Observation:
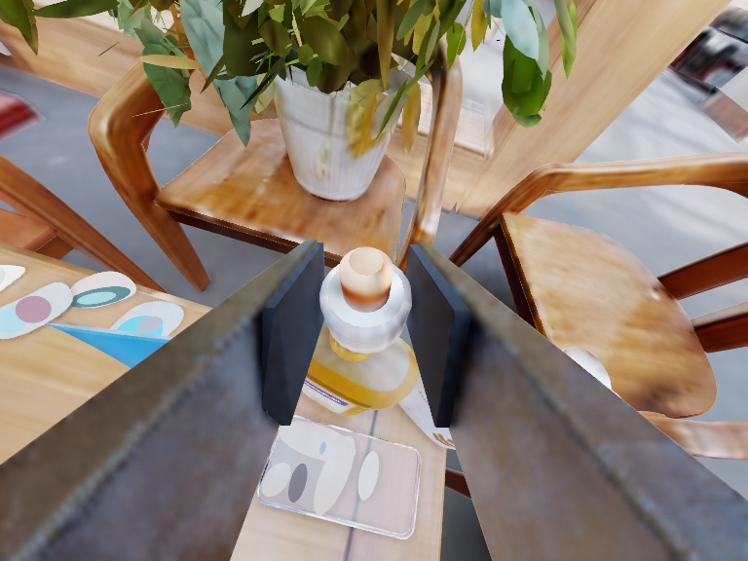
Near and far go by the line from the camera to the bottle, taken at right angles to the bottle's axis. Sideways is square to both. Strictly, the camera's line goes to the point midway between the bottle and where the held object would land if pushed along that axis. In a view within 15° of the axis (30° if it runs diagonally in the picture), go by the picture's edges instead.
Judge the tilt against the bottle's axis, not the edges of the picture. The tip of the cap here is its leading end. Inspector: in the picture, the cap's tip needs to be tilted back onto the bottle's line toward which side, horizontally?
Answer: Left
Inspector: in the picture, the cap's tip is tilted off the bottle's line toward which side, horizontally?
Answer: Right
